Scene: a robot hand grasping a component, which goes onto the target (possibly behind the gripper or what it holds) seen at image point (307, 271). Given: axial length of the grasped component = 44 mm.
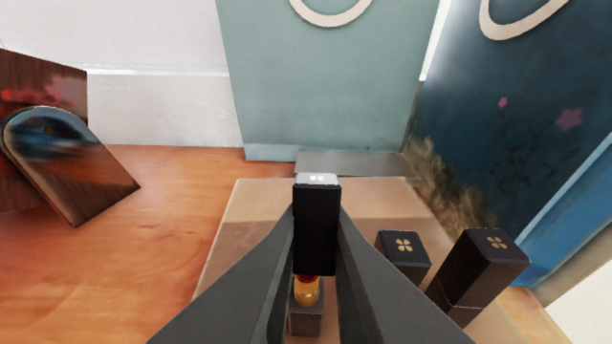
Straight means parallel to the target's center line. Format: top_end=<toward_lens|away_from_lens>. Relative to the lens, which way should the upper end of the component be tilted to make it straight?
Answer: top_end=toward_lens
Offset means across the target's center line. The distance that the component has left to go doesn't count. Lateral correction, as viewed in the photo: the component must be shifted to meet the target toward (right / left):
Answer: Left
